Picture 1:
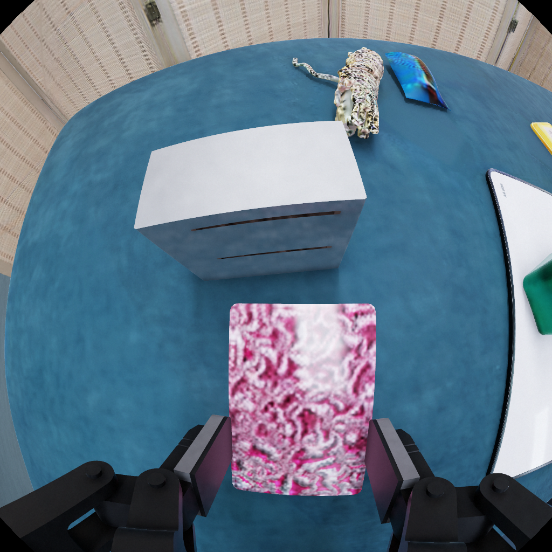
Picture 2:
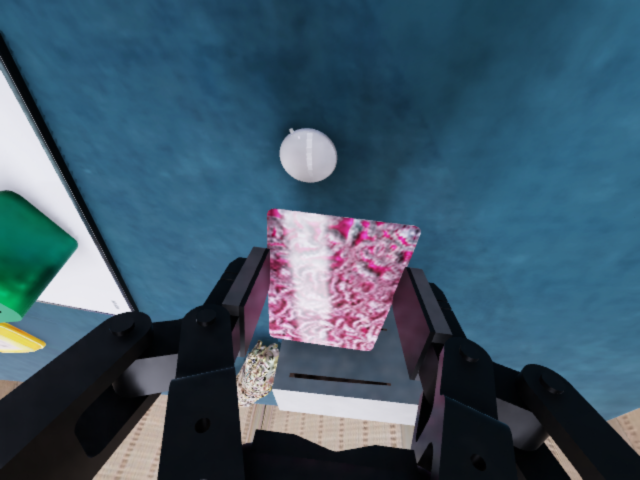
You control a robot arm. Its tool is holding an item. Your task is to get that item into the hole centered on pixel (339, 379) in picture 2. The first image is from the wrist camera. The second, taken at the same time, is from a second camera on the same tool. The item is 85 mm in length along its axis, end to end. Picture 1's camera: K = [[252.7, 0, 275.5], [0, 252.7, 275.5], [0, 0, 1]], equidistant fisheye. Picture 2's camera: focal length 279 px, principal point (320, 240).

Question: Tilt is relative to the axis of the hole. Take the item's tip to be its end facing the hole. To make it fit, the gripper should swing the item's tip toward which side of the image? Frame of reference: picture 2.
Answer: Right
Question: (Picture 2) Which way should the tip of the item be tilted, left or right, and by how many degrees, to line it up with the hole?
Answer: Right, 6 degrees
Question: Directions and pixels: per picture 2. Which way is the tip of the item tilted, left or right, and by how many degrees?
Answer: Left, 6 degrees
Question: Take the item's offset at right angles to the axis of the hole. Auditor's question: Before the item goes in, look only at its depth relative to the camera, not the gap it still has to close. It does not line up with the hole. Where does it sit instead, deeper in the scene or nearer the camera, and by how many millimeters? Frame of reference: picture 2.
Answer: Deeper in the scene, 6 mm
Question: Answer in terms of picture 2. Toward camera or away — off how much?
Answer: 6 mm away from the camera.
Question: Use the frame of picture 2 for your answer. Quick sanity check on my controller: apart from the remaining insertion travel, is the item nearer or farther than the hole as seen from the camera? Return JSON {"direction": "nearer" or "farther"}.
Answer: {"direction": "farther"}
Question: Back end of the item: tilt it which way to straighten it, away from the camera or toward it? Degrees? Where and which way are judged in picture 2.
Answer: Toward the camera, 6°
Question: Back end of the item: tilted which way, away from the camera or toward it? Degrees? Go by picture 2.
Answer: Away from the camera, 6°
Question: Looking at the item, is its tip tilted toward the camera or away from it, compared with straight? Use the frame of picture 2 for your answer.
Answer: toward
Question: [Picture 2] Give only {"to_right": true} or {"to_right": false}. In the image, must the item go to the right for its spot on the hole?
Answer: {"to_right": true}
